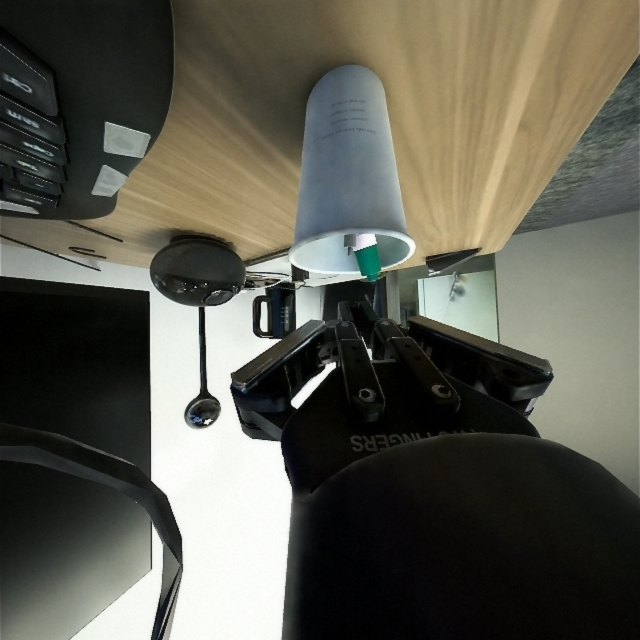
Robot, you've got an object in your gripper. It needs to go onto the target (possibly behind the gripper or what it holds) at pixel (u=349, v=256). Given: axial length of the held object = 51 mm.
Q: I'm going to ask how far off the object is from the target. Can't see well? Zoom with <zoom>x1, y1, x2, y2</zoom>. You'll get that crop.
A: <zoom>290, 230, 390, 330</zoom>
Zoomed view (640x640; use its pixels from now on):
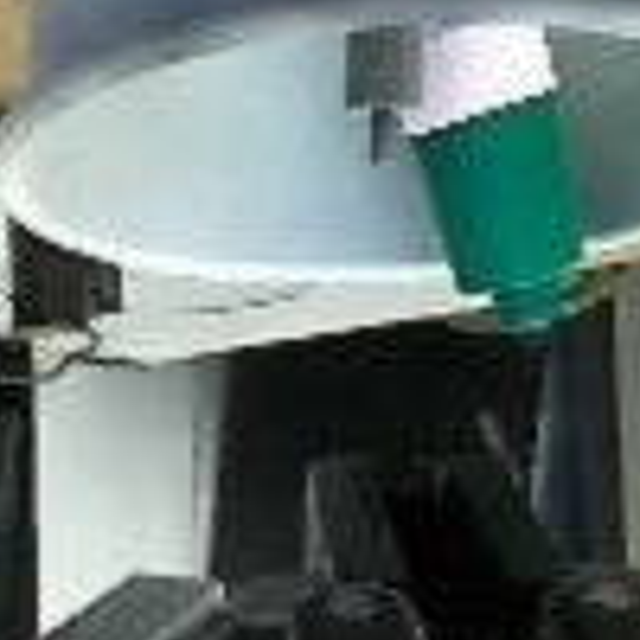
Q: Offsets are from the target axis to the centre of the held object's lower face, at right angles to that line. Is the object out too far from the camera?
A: Yes
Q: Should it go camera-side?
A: Yes.
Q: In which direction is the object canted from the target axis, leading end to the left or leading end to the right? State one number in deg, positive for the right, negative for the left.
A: -0.3
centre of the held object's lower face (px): (395, 501)
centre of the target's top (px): (381, 167)
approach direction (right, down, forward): [-0.04, -1.00, 0.02]
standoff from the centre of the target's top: 38 mm
